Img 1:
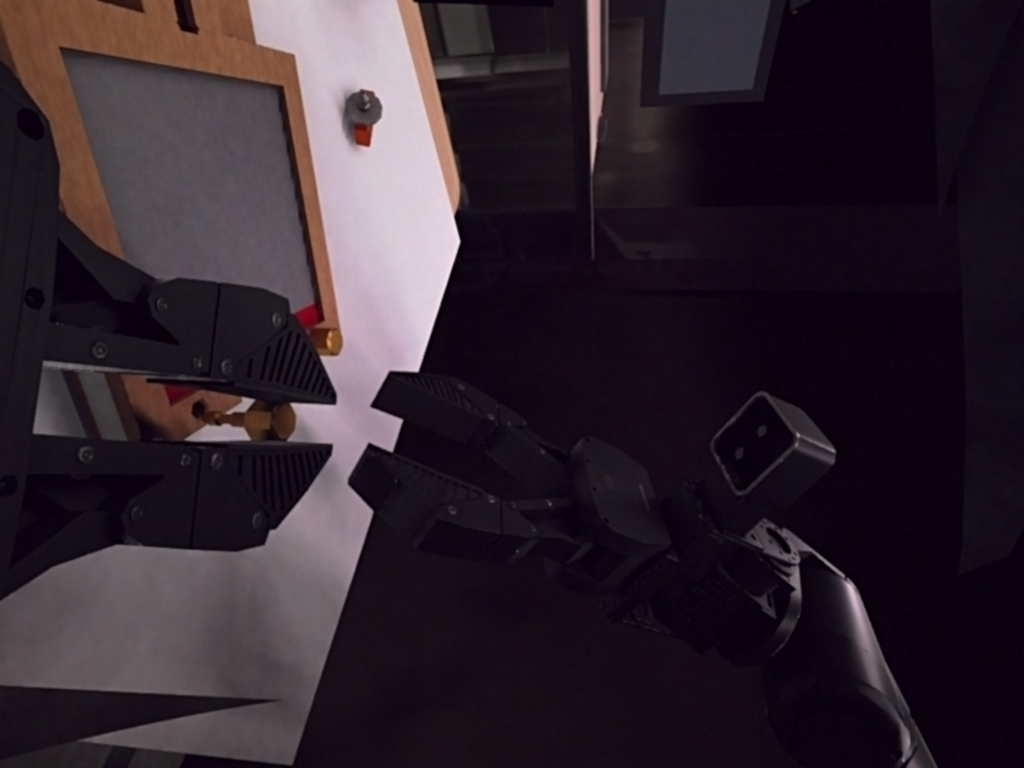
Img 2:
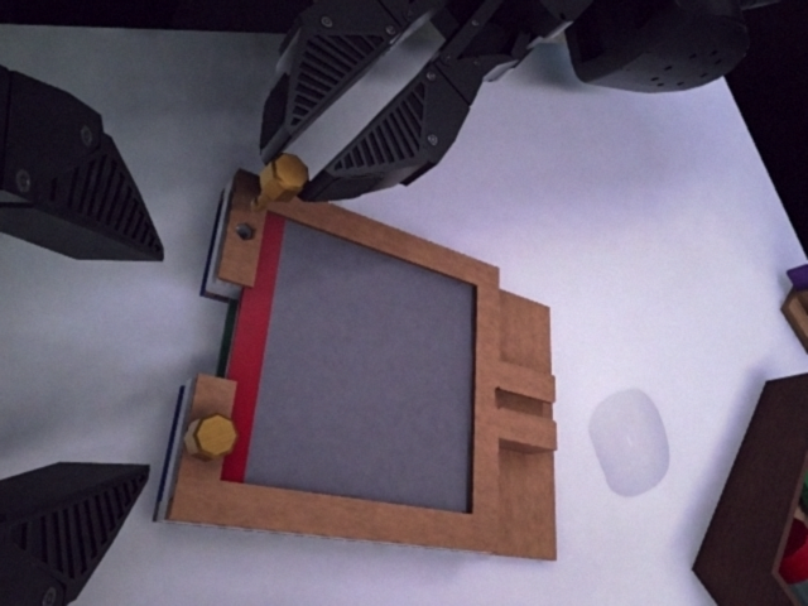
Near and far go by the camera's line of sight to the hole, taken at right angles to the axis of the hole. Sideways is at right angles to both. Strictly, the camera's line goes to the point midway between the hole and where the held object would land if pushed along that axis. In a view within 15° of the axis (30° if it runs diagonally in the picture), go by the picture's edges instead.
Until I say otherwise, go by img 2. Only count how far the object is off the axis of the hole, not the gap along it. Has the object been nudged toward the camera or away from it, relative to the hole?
Away from it

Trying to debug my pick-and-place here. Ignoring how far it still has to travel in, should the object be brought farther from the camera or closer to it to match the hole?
Closer

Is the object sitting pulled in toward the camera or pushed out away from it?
Pushed out away from the camera, 5.9 mm.
